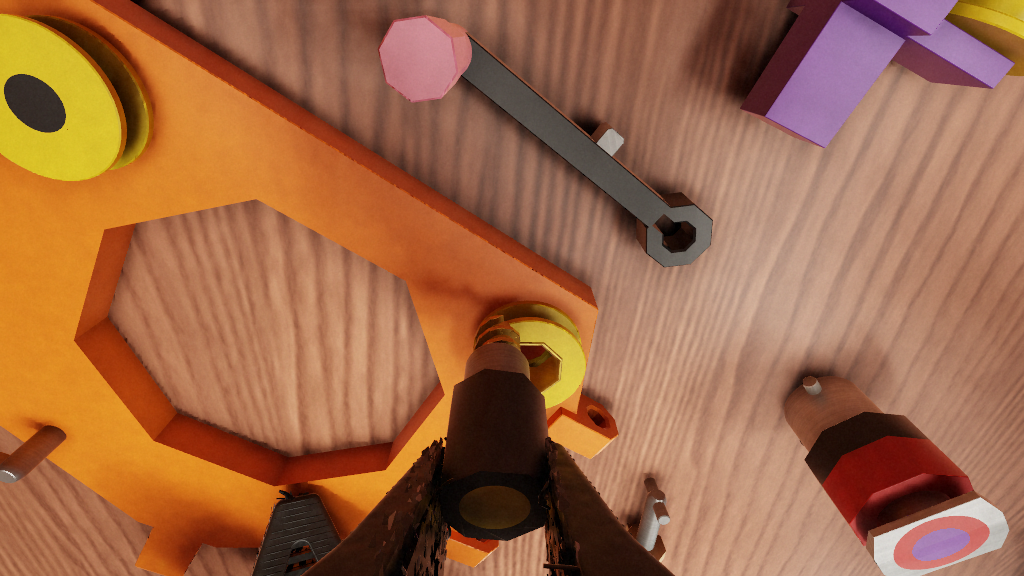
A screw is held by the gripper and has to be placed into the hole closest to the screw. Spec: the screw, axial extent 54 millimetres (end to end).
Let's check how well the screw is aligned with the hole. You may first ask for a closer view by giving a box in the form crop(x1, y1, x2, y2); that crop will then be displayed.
crop(330, 280, 580, 530)
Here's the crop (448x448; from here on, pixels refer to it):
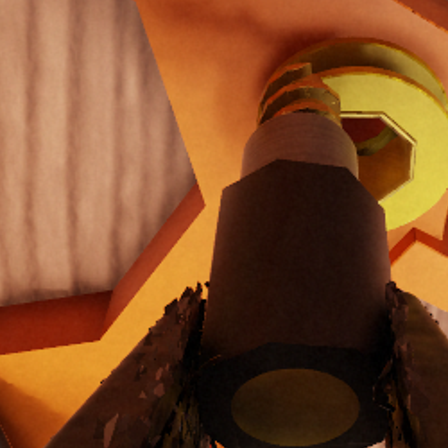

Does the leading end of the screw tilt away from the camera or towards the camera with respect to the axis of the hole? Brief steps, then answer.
If it were straight, the screw would be seen about 34° from end-on
It's seen about 37° from end-on
Its back end leans 37 - 34 = 3° away from the camera, so its leading end points towards the camera
So: towards

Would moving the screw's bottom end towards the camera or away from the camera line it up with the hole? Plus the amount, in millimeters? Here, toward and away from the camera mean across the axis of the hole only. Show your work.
Leading end at (301, 91), hole at (355, 161)
Gap along the axis ≈ 0.7 mm
Pushed straight in, it lands at (301, 88)
Its miss has a component of 74.4 px towards the camera
Scale that way ≈ 5.04 px/mm
Offset = 74.4 / 5.04 = 14.8 mm
So: away, 14.8 mm

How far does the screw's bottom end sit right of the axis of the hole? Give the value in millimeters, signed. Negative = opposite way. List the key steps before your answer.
Leading end at (301, 91), hole at (355, 161)
Gap along the axis ≈ 0.7 mm
Pushed straight in, it lands at (301, 88)
Its miss has a component of 52.4 px left
Scale that way ≈ 6.22 px/mm
Offset = 52.4 / 6.22 = 8.4 mm
So: -8.4

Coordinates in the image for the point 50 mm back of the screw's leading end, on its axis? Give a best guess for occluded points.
(295, 378)

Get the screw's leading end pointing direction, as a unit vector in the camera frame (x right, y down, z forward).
[-0.01, -0.52, 0.85]
